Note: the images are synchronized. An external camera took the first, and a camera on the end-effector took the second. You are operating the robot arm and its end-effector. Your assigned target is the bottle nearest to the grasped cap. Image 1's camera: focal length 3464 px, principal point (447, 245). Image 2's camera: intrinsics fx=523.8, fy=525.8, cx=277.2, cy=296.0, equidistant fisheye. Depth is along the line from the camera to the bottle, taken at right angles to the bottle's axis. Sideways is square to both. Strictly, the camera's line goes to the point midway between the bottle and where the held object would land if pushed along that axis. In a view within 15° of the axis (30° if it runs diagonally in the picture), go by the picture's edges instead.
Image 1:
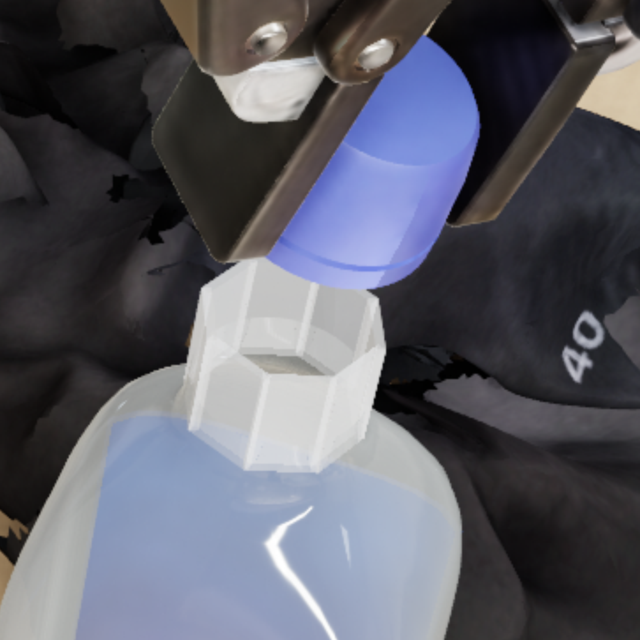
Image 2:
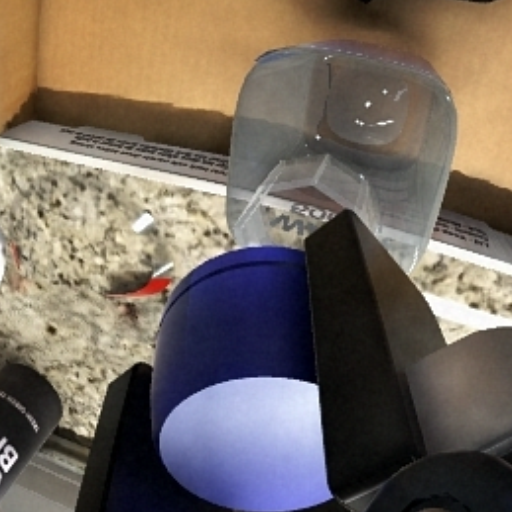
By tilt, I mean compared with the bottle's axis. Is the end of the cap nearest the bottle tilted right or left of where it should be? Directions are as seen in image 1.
left
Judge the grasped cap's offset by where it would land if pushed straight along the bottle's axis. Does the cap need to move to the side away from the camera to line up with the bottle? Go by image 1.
Yes
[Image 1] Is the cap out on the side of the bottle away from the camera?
No
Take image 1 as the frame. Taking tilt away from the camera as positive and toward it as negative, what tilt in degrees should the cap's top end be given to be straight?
+4.5°
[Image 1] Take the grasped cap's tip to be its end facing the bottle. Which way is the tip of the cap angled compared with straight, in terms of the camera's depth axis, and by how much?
Away from the camera, 4.5°
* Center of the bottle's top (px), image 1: (294, 319)
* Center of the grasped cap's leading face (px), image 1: (319, 196)
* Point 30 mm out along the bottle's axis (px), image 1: (332, 150)
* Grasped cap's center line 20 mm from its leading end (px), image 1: (380, 95)
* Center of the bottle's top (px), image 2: (301, 244)
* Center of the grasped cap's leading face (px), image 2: (267, 338)
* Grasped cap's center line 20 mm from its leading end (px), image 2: (265, 446)
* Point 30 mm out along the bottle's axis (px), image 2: (259, 336)
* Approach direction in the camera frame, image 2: [0.22, -0.49, 0.84]
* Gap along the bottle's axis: 25.1 mm
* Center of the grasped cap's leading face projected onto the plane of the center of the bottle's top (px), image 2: (299, 262)
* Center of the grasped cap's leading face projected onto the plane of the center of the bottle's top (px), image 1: (288, 336)
